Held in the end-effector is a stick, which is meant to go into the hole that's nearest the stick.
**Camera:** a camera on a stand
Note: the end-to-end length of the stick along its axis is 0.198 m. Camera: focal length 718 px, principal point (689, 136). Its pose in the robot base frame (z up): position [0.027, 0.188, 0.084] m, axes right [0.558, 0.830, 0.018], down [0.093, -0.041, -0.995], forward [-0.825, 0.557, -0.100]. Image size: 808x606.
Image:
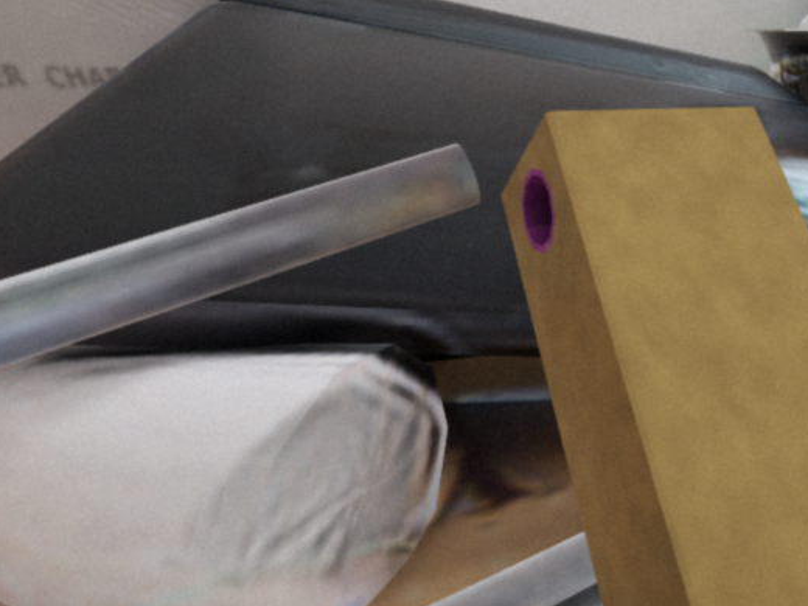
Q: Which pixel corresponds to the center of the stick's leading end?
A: (468, 173)
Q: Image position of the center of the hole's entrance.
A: (537, 210)
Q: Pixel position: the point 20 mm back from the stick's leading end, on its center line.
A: (267, 238)
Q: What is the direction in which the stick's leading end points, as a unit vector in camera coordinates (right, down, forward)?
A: [0.84, -0.29, 0.46]
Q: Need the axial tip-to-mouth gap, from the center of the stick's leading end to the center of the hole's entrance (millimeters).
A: 7 mm
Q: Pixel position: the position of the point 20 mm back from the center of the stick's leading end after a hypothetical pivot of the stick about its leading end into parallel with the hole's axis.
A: (257, 187)
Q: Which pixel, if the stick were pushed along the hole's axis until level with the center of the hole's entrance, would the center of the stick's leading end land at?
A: (527, 169)
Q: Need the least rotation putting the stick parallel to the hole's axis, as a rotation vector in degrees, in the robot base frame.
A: [-15, 0, 3]
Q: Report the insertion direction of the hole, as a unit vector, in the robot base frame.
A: [0.00, 1.00, 0.00]
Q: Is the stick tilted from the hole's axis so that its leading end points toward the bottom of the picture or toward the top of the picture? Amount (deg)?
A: up, 14 deg
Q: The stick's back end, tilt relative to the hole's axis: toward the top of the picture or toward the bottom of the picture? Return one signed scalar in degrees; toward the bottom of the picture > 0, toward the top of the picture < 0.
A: +14
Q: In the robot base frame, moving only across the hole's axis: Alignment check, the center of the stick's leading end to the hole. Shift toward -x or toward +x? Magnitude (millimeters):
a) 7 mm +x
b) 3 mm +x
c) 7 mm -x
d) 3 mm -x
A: b
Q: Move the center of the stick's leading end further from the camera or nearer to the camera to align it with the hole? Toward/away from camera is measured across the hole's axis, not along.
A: nearer
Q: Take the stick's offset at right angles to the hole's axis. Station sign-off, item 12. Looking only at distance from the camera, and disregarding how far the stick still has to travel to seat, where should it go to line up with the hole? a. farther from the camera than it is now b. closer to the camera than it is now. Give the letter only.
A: b
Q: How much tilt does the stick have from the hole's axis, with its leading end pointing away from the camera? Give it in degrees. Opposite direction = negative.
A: -6
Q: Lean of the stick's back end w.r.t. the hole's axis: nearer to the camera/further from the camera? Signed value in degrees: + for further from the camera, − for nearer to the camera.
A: +6
